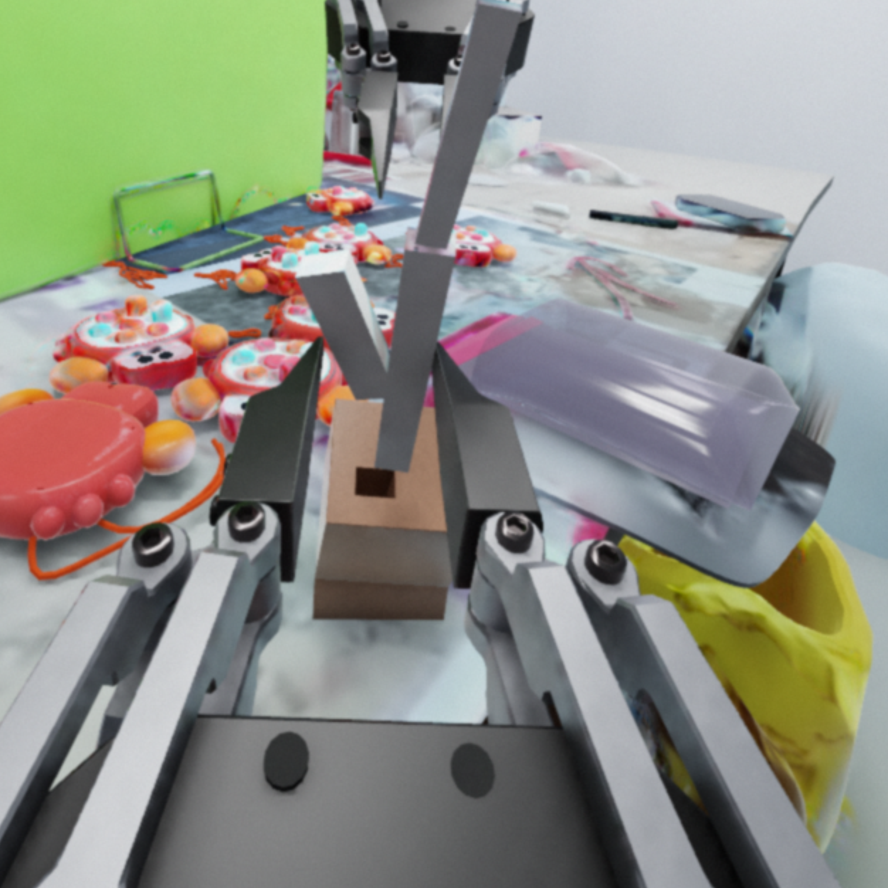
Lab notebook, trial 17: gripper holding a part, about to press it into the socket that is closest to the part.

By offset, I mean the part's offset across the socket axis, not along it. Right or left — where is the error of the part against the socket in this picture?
Right
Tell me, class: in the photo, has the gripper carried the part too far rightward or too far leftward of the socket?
It has carried it too far rightward.
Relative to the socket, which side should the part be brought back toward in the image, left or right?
Left
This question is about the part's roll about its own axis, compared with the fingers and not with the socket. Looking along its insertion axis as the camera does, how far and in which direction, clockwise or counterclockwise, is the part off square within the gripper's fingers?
It's 6° clockwise off square in the fingers.
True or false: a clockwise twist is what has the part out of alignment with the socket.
True
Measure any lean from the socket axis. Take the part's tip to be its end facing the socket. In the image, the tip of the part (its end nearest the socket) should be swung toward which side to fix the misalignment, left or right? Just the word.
left
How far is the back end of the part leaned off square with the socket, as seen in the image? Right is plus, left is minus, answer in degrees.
-3°
